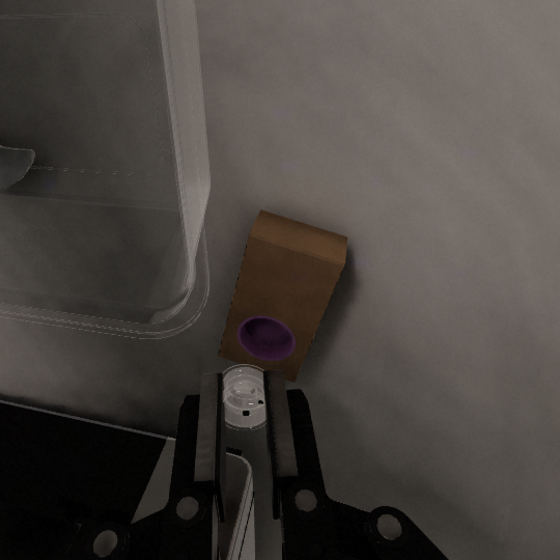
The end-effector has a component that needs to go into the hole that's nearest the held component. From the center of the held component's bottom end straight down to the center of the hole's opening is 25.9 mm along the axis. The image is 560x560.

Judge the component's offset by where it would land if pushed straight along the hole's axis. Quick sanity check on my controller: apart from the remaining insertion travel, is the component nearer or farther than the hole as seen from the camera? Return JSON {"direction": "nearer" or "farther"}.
{"direction": "nearer"}
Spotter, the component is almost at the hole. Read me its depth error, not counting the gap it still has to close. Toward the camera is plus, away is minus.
+3.0 mm
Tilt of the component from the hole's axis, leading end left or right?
left
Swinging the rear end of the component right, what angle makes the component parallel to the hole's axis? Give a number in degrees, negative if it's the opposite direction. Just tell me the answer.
-10
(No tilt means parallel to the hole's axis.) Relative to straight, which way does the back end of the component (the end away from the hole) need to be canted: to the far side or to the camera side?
Far side
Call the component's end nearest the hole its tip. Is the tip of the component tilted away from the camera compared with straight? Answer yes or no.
yes
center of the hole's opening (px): [265, 339]
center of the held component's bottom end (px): [245, 383]
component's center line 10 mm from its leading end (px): [244, 406]
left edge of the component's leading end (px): [218, 378]
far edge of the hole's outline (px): [260, 356]
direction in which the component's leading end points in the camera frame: [0.05, -0.46, 0.89]
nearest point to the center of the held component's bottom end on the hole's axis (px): [250, 391]
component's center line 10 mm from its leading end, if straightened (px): [238, 407]
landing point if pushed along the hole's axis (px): [261, 331]
